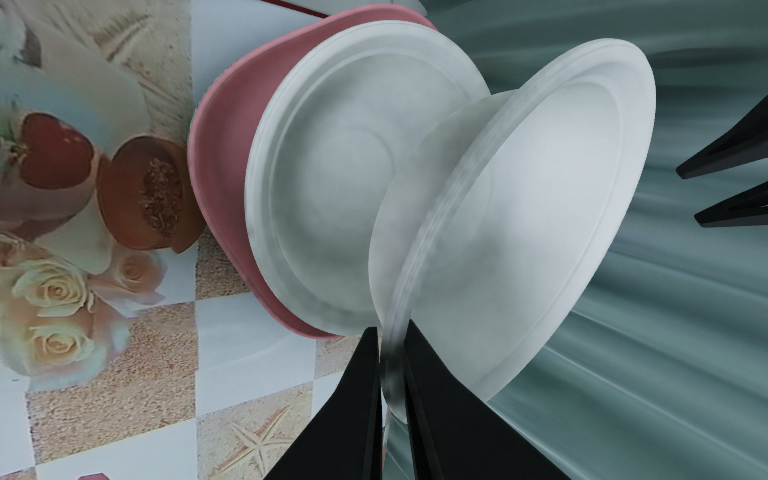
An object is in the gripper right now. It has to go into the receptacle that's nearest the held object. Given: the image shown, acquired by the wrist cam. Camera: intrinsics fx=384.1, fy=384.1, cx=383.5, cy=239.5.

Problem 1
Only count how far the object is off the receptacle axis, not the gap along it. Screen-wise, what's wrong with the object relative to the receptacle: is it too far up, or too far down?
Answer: It's too far down on the screen.

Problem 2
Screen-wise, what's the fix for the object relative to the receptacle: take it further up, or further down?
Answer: Take it further up on the screen.

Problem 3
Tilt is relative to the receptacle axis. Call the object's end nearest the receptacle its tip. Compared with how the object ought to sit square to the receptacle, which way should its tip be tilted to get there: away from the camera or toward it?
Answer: Away from the camera

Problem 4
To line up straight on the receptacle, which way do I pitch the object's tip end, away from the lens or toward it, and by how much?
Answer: Away from the lens, 9°

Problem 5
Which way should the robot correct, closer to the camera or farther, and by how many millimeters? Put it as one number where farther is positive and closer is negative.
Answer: -5.9 mm

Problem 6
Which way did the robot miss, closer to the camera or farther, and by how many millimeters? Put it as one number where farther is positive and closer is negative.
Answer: +5.9 mm

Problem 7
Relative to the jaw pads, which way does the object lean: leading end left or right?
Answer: left

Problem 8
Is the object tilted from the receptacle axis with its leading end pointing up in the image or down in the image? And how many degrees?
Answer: 9° up

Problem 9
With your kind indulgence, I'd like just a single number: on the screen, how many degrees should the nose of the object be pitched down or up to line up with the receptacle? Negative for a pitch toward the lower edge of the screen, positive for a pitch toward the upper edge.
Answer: -9°

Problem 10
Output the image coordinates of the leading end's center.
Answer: [446, 213]

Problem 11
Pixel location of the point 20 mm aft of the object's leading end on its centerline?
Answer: [486, 235]

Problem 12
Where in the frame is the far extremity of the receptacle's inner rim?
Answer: [488, 223]

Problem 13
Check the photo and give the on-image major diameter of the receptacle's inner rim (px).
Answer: 299

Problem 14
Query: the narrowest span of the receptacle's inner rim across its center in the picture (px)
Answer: 230

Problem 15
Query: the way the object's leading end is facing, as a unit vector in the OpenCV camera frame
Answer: [-0.64, -0.45, 0.63]

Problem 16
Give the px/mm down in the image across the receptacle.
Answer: 2.3

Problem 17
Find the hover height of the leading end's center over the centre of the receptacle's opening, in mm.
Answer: 21.7

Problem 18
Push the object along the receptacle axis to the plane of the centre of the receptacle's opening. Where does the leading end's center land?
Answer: [412, 202]

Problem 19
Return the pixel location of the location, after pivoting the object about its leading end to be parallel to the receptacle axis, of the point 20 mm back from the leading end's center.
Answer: [485, 226]
